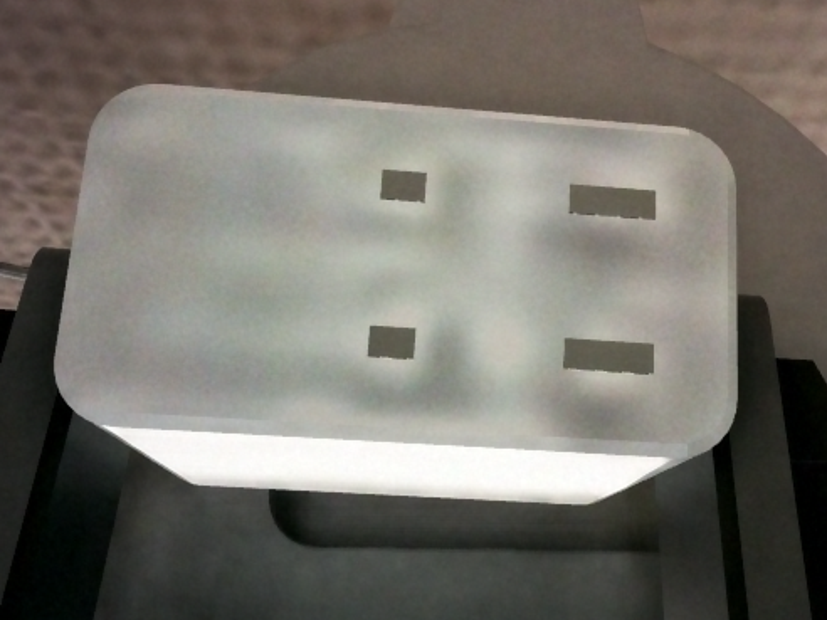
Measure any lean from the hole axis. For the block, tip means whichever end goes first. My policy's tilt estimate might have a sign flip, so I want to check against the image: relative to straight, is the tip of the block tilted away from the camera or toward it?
The tip is tilted away from the camera.
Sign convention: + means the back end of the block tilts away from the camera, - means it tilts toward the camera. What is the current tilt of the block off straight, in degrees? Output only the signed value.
-6
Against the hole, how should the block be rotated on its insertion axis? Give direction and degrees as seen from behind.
Anticlockwise 2°
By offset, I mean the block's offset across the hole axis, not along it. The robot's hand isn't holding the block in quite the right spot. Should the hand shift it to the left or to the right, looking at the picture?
It should shift it to the right.
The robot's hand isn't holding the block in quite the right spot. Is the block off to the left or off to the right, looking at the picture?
It's off to the left.
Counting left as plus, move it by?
-14.4 mm
